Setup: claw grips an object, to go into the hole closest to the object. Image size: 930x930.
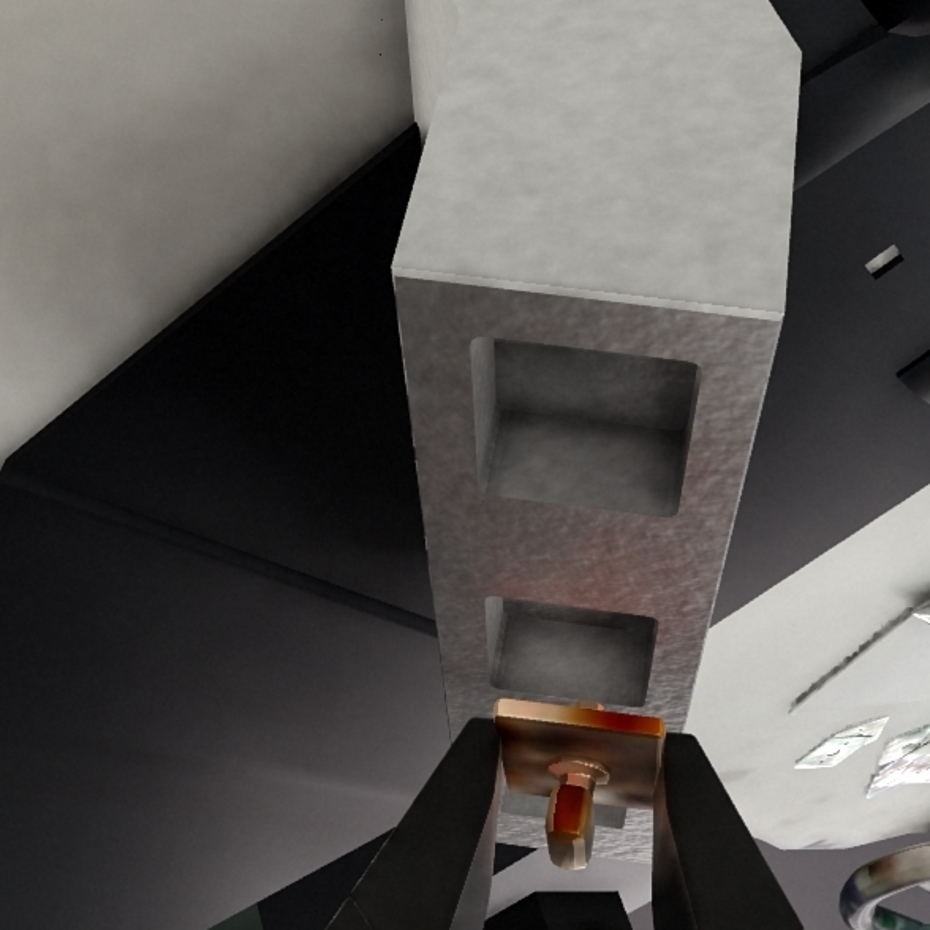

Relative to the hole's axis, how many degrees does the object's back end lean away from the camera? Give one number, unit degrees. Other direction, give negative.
0

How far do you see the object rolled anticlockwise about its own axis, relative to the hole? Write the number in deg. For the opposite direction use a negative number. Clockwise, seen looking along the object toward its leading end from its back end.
+3

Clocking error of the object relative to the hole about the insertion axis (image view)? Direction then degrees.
CCW 3 deg

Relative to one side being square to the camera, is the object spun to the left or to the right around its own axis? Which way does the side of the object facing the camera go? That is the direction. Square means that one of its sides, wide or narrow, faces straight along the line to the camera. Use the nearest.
left

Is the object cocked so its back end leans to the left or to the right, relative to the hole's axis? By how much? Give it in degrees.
left, 1°

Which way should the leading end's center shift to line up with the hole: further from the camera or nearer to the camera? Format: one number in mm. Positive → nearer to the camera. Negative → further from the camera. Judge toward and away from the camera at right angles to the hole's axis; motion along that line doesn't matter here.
+0.6

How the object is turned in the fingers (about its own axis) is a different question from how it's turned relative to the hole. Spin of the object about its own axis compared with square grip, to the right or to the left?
left
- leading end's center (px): [589, 706]
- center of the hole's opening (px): [569, 655]
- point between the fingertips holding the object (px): [572, 753]
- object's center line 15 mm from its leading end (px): [571, 821]
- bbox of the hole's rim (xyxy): [484, 594, 659, 708]
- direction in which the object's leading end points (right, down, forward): [0.15, -0.84, 0.53]
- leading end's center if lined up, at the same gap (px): [562, 700]
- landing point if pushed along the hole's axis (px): [595, 661]
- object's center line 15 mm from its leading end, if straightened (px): [573, 821]
